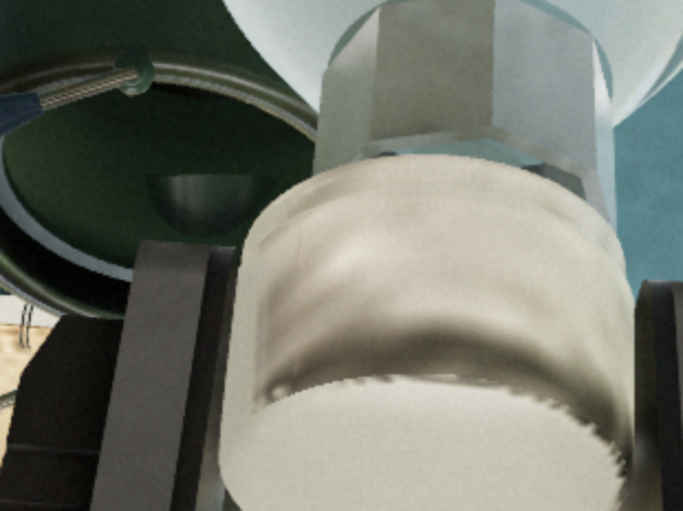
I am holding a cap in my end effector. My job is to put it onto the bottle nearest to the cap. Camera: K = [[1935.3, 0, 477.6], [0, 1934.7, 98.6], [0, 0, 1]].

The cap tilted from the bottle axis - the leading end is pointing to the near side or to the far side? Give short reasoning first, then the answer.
If it were straight, the cap would be seen about 53° from end-on
It's seen about 55° from end-on
Its rear end leans 55 - 53 = 2° to the far side, so its leading end points to the near side
So: Near side
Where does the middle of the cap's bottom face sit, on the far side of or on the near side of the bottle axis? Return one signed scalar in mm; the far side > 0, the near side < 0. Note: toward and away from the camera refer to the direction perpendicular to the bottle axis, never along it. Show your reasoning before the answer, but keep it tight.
Leading end at [434, 269], bottle at [464, 228]
Gap along the axis ≈ 7.5 mm
Pushed straight on, it lands at [438, 195]
Its miss has a component of 31.0 px to the near side
Scale that way ≈ 7.73 px/mm
Offset = 31.0 / 7.73 = 4.0 mm
So: -4.0
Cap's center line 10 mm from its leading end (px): [429, 379]
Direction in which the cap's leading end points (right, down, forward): [0.02, -0.77, 0.64]
